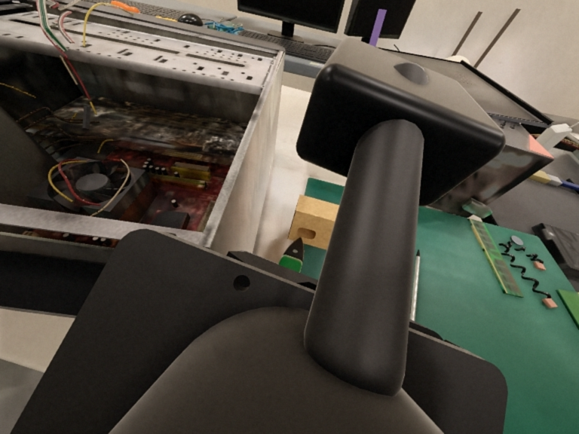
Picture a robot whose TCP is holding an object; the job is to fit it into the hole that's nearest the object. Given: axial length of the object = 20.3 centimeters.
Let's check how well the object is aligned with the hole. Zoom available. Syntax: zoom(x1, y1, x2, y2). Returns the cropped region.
zoom(240, 200, 340, 300)
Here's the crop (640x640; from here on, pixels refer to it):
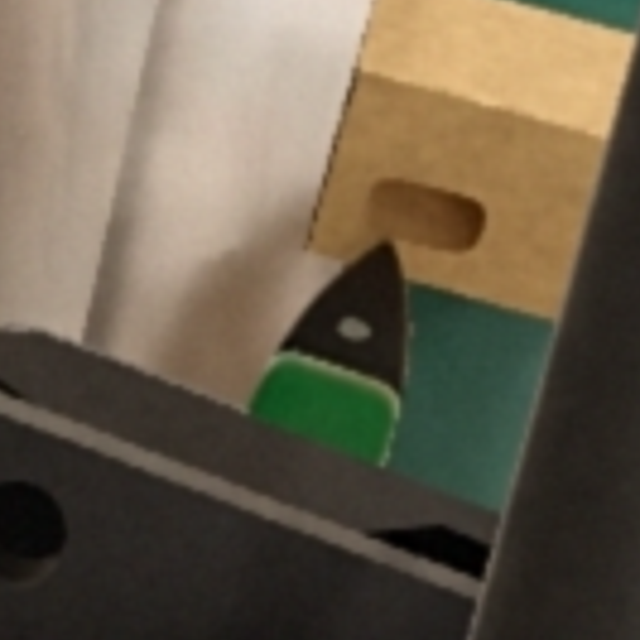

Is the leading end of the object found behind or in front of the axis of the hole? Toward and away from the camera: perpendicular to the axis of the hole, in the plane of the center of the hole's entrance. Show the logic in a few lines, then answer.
Leading end at [388, 247], hole at [424, 216]
Gap along the axis ≈ 6.6 mm
Pushed straight in, it lands at [391, 225]
Its miss has a component of 13.4 px away from the viewer
Scale that way ≈ 4.36 px/mm
Offset = 13.4 / 4.36 = 3.1 mm
Answer: behind

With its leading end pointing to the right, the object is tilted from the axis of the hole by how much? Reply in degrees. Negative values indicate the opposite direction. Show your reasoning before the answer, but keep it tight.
Leading end at [388, 247]
30 mm back along its center line: [345, 357]
If it were straight, that would be at [369, 364]
The difference has a component of 24.2 px to the left
At about 6.32 px/mm, that's 24.2 / 6.32 = 3.8 mm
Its rear end leans asin(3.8 / 30) = 7° that way, so its leading end points to the right
Answer: 7

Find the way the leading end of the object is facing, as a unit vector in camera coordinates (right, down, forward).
[0.27, -0.49, 0.83]

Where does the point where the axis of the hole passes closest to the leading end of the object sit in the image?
[421, 238]

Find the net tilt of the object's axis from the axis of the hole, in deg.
7°
